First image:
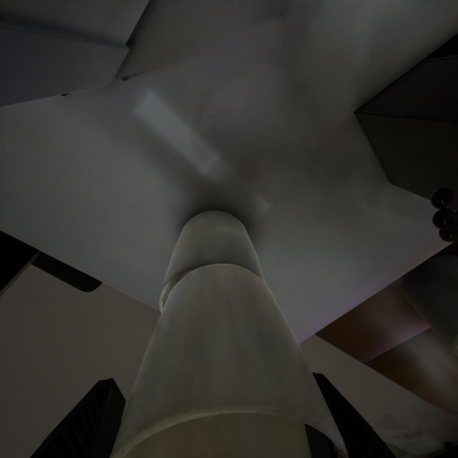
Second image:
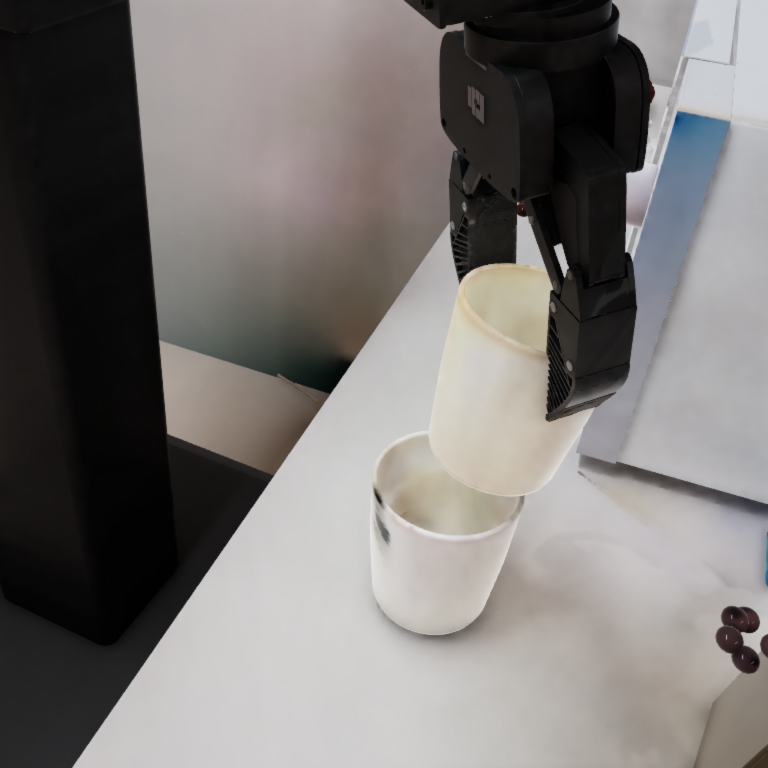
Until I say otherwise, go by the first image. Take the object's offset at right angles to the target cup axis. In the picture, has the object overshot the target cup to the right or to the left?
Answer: It has overshot to the right.
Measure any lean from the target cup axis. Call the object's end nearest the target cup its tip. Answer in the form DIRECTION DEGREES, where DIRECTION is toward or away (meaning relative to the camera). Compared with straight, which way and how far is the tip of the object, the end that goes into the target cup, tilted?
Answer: away 8
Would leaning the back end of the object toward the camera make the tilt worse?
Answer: Yes
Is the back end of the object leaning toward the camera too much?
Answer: Yes
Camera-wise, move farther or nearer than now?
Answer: Farther
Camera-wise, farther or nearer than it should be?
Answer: Nearer
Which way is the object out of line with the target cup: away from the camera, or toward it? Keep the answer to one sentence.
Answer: It is out of line toward the camera.
